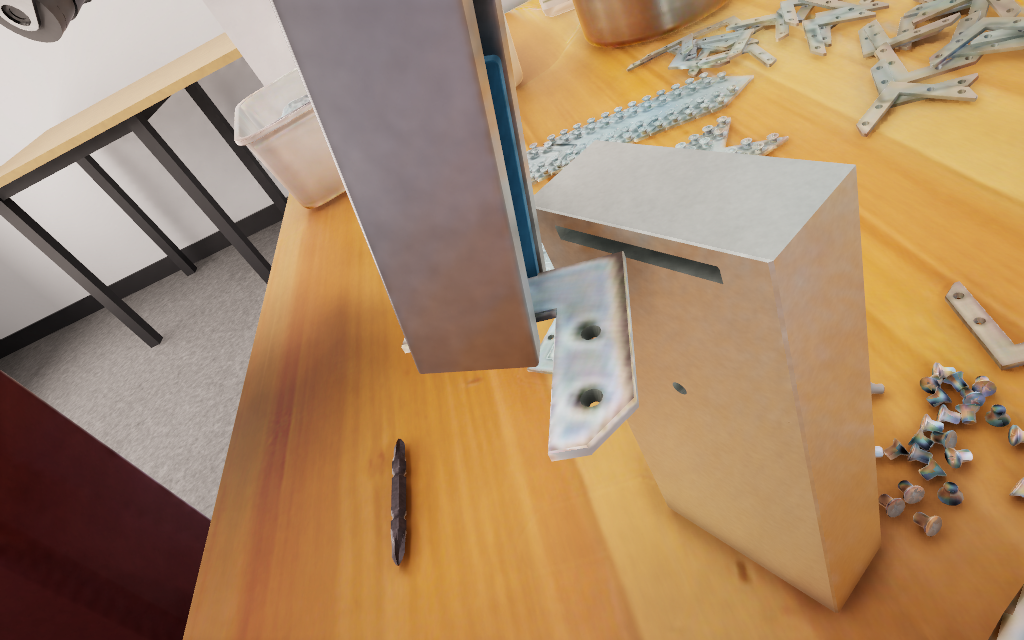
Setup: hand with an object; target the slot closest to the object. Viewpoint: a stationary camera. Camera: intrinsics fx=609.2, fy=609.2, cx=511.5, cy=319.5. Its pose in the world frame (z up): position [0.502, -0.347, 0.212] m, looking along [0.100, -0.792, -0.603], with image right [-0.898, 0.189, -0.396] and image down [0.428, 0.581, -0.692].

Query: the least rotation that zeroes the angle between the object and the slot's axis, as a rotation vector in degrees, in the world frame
[-2, 3, 2]
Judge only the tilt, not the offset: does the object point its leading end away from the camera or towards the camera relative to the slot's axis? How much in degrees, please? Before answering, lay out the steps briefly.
If it were straight, the object would be seen about 60° from end-on
It's seen about 59° from end-on
Its tail end leans 60 - 59 = 1° towards the camera, so its leading end points away from the camera
Final answer: Away, 1 degree
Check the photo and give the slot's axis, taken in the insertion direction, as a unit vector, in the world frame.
[-0.86, -0.51, 0.00]
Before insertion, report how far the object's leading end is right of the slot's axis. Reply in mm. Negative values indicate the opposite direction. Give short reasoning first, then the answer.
Leading end at [624, 254], slot at [628, 251]
Gap along the axis ≈ 1.1 mm
Pushed straight in, it lands at [628, 250]
Its miss has a component of 0.9 px left
Scale that way ≈ 5.2 px/mm
Offset = 0.9 / 5.2 = 0.2 mm
Final answer: -0.2
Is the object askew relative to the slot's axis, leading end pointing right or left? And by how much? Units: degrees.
Right, 4 degrees
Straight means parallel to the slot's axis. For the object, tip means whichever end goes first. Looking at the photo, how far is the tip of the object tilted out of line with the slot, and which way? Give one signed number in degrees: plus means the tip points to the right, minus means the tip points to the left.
4°
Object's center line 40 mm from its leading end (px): [469, 389]
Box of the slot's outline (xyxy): [554, 225, 723, 284]
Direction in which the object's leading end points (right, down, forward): [0.72, -0.61, 0.32]
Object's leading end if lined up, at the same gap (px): [625, 254]
